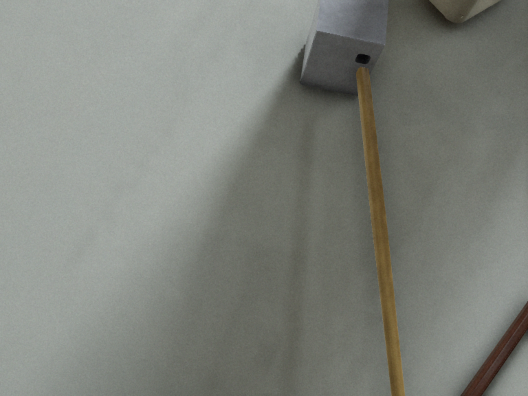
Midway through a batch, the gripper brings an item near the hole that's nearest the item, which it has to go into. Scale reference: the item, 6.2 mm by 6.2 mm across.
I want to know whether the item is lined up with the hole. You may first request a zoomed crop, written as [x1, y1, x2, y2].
[310, 30, 410, 130]
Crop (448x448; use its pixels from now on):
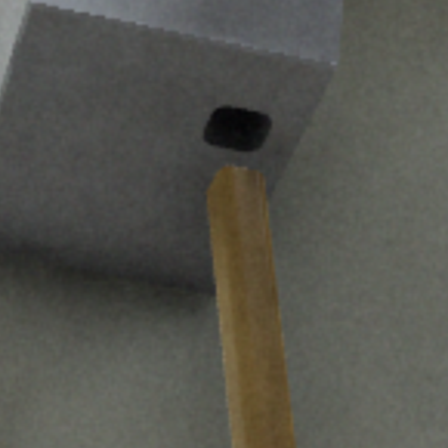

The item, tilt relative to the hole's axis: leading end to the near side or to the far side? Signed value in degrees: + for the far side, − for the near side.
4

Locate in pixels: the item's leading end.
[234, 181]

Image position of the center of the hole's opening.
[237, 129]

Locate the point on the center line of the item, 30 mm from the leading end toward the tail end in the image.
[255, 373]

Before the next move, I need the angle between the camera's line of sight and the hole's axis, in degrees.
50 degrees

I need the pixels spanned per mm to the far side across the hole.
5.3

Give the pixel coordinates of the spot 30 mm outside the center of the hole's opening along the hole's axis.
[218, 327]

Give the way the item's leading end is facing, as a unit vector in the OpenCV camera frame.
[0.01, -0.88, 0.48]

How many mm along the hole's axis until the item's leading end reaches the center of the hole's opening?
8.5 mm

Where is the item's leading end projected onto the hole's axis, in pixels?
[231, 184]

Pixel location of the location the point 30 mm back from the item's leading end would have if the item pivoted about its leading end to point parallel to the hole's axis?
[215, 384]

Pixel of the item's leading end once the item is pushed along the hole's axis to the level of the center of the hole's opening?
[239, 126]
